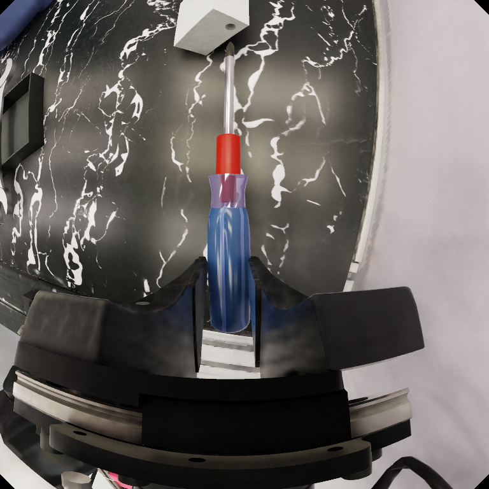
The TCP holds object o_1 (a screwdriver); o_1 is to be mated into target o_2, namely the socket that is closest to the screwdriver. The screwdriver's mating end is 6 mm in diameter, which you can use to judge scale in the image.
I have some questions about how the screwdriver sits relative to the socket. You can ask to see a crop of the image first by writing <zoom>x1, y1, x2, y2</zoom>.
<zoom>170, 10, 270, 110</zoom>
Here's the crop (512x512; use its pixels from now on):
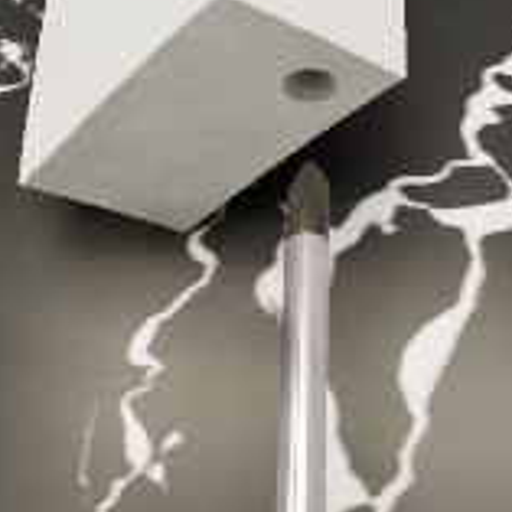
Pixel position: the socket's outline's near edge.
(310, 68)
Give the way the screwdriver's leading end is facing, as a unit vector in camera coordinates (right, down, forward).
[0.00, -0.99, -0.16]
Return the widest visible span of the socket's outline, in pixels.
58
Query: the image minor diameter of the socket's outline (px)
33
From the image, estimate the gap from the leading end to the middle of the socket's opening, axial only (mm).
18.7
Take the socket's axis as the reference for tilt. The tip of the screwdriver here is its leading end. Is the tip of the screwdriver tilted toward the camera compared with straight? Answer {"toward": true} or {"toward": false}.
{"toward": false}
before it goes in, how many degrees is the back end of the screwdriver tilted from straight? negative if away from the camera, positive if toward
+3°
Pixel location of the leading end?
(309, 163)
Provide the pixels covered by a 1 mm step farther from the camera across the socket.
3.9
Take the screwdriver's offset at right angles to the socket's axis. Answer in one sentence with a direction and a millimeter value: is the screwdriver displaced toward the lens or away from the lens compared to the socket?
It is displaced 2.6 mm toward the lens.
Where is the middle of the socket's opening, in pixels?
(310, 85)
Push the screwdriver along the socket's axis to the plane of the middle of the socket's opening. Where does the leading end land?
(311, 75)
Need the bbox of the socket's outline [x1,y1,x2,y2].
[281, 69, 339, 102]
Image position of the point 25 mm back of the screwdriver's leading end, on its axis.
(305, 295)
